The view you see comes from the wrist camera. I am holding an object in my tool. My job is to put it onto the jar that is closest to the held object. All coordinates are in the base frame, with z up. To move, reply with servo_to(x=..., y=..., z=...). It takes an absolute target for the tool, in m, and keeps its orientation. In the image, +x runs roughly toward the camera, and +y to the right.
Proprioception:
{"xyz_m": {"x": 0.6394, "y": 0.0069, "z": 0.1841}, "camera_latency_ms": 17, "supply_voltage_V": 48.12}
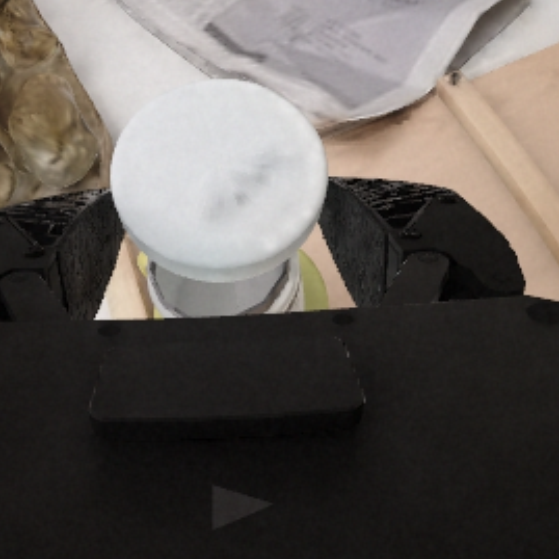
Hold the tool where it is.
servo_to(x=0.6394, y=0.0069, z=0.1841)
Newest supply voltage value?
48.12 V
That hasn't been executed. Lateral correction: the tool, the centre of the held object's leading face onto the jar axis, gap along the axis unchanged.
servo_to(x=0.6356, y=-0.0024, z=0.1841)
